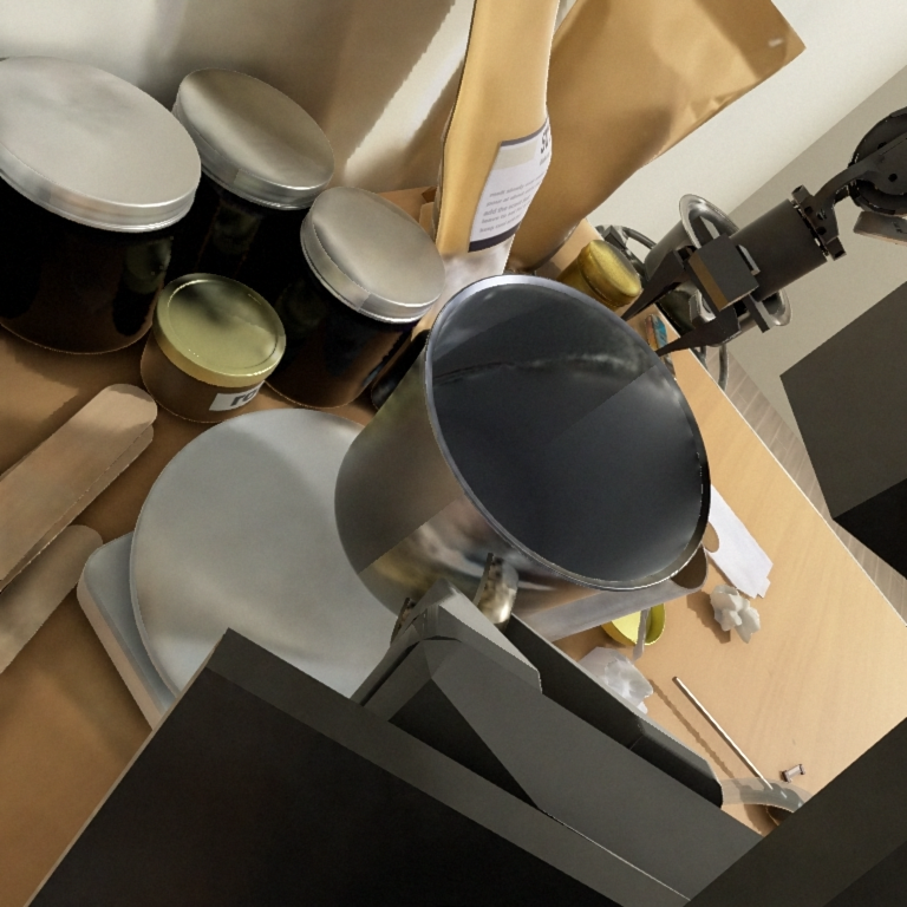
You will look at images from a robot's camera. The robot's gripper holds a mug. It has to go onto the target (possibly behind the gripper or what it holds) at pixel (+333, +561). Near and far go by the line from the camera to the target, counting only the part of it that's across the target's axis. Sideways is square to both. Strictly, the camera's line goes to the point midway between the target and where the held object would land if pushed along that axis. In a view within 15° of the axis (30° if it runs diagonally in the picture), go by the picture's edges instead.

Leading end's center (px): x=443, y=518
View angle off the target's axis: 31°
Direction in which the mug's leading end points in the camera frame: [-0.47, 0.42, 0.78]
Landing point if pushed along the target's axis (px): x=378, y=563

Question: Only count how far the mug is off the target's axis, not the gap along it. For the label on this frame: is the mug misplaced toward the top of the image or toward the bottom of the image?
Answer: Bottom

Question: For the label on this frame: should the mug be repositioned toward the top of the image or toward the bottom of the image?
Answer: Top

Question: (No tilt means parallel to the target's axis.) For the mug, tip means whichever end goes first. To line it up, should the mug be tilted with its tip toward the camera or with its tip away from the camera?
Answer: Tilt it 7° with its tip toward the camera.

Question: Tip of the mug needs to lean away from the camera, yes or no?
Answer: No

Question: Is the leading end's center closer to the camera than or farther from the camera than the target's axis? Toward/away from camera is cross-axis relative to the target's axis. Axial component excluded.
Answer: Farther

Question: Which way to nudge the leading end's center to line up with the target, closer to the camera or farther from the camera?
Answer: Closer
